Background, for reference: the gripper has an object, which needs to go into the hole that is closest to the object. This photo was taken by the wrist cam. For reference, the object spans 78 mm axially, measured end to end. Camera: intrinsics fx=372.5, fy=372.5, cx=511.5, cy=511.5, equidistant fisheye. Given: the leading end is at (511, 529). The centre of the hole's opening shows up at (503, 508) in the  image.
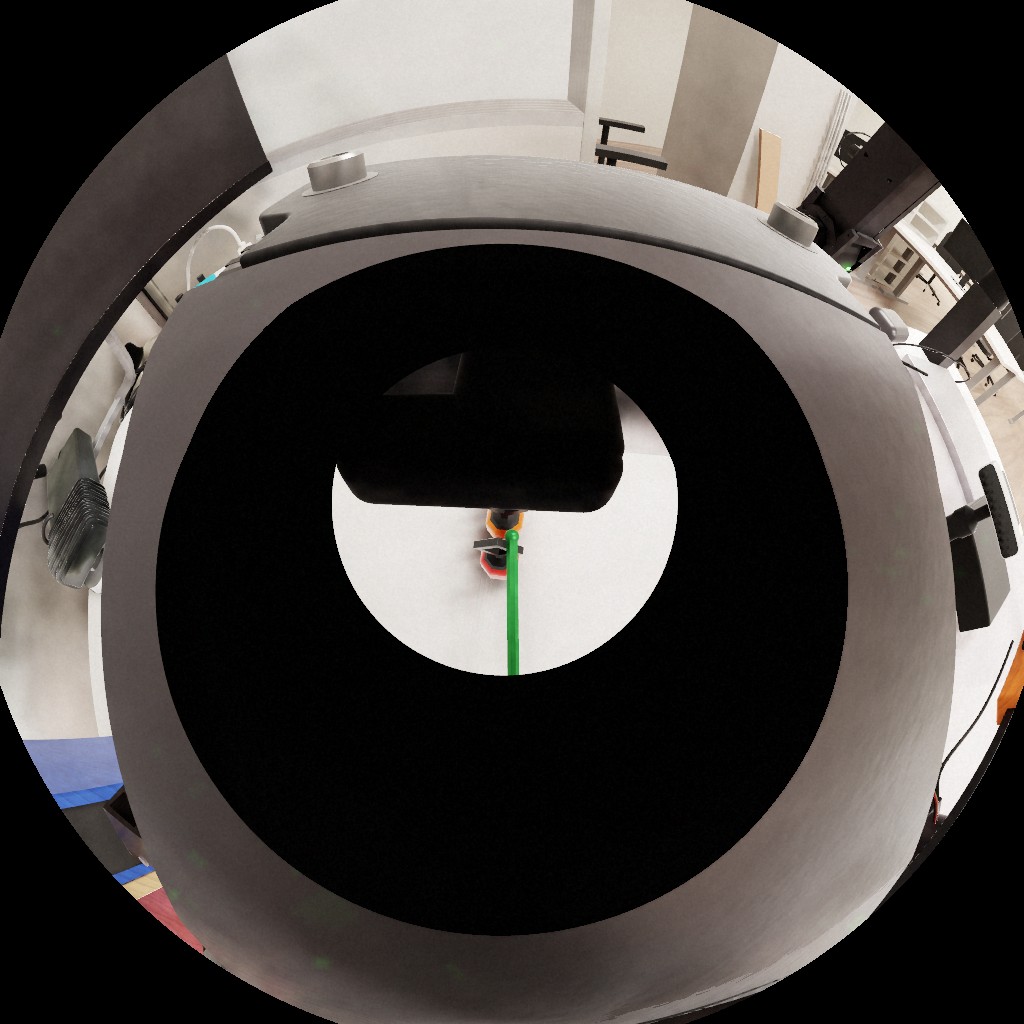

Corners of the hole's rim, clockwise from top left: (488, 506), (503, 503), (519, 510), (504, 513)
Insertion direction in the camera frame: [0.12, -0.94, 0.33]
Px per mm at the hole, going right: 2.6
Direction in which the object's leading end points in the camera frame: [-0.01, -0.95, 0.32]

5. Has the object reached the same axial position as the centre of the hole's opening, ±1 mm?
No
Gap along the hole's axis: 10 mm
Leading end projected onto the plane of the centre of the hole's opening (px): (515, 503)

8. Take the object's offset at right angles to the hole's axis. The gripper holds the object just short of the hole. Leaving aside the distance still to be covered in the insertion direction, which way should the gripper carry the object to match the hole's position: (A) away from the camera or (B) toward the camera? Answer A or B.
A

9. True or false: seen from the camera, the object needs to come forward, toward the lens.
False

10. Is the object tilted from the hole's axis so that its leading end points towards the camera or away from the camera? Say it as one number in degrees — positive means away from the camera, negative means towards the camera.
0

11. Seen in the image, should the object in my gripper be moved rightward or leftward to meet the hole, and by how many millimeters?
Leftward, 4 mm

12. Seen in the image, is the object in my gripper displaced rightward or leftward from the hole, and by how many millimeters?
Rightward, 4 mm
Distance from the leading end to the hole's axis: 8 mm
